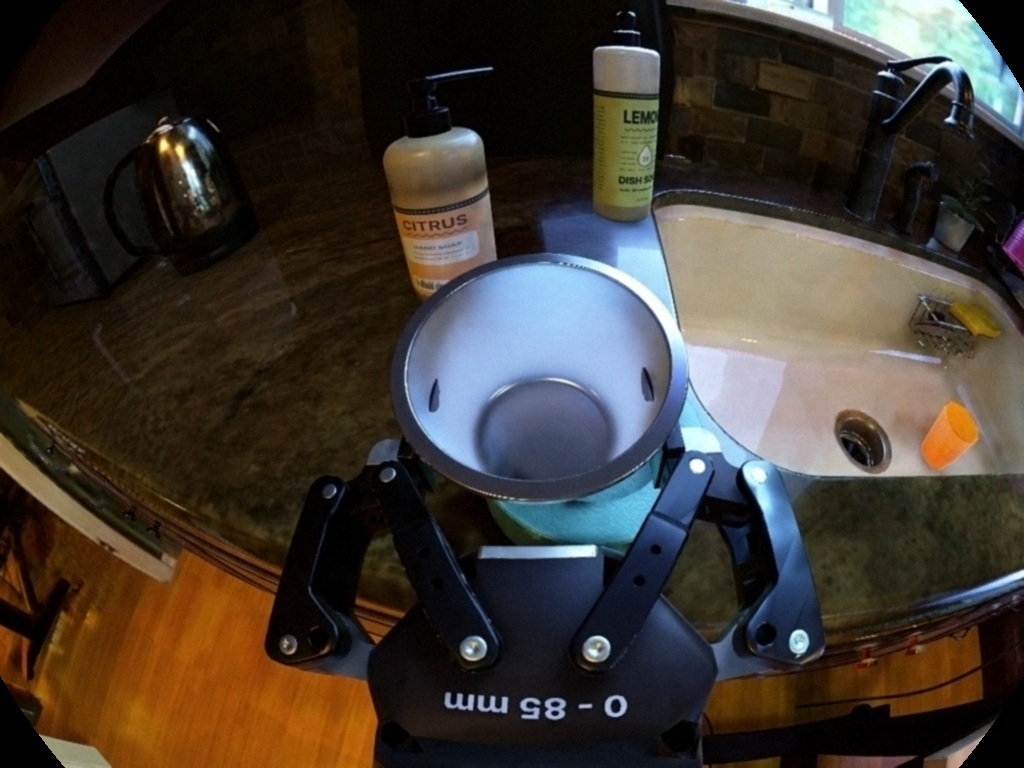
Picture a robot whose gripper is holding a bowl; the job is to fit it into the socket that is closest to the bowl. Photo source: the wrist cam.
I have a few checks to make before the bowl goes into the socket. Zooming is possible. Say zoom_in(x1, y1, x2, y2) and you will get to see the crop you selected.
zoom_in(380, 160, 790, 570)
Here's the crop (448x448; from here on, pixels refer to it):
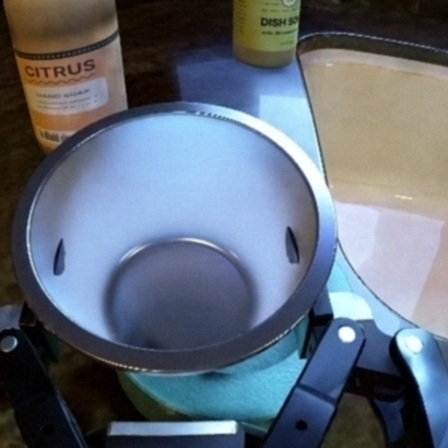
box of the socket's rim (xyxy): [148, 237, 313, 373]
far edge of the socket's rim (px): x=232, y=237
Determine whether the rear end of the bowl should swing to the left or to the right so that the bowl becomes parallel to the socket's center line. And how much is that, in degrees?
right, 1°
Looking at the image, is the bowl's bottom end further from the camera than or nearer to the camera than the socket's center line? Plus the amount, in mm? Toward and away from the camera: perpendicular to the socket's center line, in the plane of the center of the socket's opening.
nearer, 7 mm
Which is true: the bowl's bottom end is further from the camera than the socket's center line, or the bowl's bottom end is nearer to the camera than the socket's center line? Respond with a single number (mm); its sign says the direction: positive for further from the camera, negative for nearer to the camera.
-7
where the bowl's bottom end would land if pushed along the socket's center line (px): x=179, y=310
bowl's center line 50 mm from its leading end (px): x=172, y=224
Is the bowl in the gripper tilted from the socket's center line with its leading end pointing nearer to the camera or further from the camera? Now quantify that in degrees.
further, 10°
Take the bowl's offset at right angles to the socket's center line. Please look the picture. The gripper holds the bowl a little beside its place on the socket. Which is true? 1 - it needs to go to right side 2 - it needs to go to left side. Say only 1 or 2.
1
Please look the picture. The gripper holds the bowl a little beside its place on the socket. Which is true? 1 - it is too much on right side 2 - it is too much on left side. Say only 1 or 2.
2
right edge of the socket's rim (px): x=313, y=301
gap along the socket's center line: 7 mm
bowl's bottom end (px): x=179, y=300
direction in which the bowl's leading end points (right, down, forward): [0.11, 0.54, 0.83]
